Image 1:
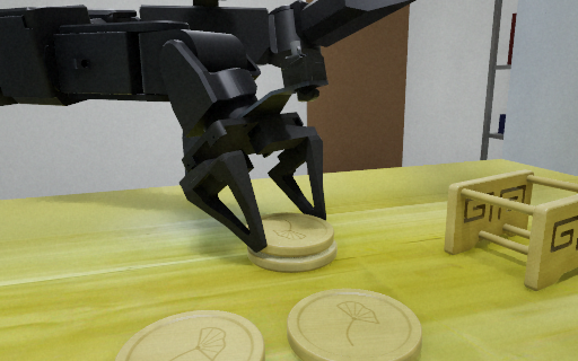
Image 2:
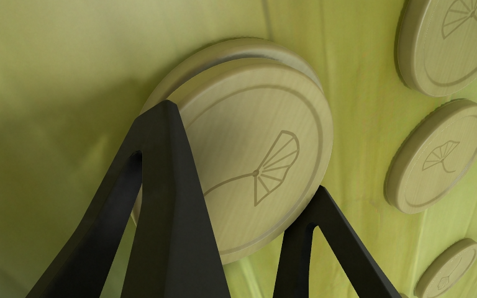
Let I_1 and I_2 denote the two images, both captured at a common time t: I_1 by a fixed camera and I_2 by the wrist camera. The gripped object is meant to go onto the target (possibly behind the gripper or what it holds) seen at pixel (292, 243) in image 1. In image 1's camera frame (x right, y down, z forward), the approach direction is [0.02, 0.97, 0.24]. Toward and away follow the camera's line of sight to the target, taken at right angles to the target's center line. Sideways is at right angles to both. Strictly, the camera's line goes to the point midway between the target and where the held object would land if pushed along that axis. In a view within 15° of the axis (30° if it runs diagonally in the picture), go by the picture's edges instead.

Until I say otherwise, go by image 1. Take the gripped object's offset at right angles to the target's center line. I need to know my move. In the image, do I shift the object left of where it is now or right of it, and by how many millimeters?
Right of it, 2.2 mm
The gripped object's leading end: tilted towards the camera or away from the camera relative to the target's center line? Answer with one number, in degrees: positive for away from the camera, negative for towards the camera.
2
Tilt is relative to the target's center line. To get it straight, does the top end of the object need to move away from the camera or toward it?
Away
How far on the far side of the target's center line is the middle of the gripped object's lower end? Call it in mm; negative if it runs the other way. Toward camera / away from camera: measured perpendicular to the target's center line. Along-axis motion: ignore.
5.2
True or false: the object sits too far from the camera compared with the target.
True
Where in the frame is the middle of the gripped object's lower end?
(289, 237)
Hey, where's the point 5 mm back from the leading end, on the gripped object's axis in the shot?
(289, 232)
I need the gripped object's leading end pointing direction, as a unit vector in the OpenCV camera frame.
[-0.03, 0.96, 0.28]
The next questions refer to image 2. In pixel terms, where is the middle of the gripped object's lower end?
(234, 164)
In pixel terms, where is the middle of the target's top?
(243, 151)
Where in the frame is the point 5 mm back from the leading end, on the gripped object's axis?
(241, 171)
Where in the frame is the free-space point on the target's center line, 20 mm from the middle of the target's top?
(273, 182)
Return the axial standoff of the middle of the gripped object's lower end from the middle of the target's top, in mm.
3.1 mm
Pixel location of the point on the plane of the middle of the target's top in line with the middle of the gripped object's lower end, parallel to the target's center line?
(230, 160)
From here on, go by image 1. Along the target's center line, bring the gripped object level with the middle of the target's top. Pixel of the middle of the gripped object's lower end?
(289, 241)
